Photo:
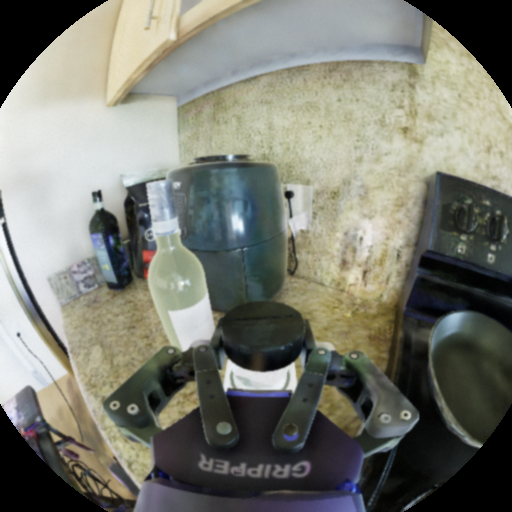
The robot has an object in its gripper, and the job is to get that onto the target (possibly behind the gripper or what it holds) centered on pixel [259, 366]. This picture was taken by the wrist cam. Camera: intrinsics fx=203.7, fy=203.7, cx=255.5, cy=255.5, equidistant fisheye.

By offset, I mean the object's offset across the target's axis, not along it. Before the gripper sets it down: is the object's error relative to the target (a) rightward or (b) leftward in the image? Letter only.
a
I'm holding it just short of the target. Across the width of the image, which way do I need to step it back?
To the left.
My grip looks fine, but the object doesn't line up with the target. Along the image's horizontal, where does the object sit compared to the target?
To the right of it.
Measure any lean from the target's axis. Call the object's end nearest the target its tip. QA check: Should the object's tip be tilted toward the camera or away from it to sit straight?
The tip should be tilted 9° away from the camera.
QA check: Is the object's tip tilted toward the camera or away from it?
The tip is tilted 9° toward the camera.
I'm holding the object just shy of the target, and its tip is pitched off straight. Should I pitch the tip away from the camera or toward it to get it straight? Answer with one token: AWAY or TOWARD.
AWAY
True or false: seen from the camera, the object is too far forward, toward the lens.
True
